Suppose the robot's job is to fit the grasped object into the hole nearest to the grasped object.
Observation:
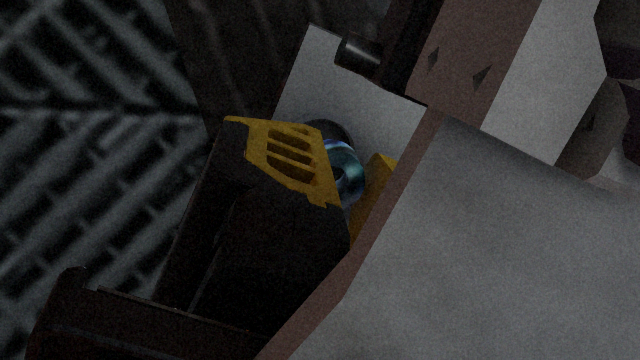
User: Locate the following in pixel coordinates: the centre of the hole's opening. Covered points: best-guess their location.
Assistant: (320, 154)

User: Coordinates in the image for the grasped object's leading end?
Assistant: (329, 167)

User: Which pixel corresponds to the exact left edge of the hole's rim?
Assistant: (284, 155)

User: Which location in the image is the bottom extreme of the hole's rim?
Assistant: (320, 190)

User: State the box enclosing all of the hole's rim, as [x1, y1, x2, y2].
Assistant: [284, 118, 355, 190]

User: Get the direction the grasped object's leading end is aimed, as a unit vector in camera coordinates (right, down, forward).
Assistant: [-0.06, -0.31, 0.95]

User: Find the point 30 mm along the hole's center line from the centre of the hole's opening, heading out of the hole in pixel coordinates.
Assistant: (335, 165)

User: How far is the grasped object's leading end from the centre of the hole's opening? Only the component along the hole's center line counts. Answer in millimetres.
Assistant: Can't tell exactly when looking along the axis: probably 14 to 35 mm. A look from the side would settle it.

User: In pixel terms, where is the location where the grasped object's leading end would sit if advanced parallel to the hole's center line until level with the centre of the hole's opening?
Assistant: (321, 161)
